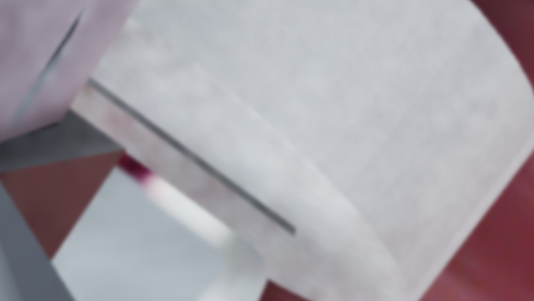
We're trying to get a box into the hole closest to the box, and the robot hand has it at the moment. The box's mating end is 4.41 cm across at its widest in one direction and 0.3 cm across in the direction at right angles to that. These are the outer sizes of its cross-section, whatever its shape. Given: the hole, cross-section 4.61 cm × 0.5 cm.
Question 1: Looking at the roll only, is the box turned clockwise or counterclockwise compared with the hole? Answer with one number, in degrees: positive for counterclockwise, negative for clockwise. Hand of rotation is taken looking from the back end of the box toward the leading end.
2
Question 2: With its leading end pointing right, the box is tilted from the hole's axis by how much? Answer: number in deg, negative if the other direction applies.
-1
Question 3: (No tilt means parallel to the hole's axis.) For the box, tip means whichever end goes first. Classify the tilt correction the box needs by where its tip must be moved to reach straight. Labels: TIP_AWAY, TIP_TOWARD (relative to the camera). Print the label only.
TIP_AWAY
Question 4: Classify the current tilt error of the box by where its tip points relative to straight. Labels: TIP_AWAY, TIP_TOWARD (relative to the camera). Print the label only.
TIP_TOWARD
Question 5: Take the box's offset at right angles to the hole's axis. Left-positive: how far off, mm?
-2.6 mm
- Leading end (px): [163, 180]
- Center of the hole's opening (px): [172, 141]
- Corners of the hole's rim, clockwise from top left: [51, 47], [296, 228], [294, 236], [51, 58]
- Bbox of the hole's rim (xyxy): [51, 47, 296, 236]
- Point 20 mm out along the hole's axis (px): [90, 244]
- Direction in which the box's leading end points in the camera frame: [0.60, -0.79, 0.12]
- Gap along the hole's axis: 5.3 mm
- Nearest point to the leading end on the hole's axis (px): [150, 169]
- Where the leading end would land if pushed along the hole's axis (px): [185, 153]
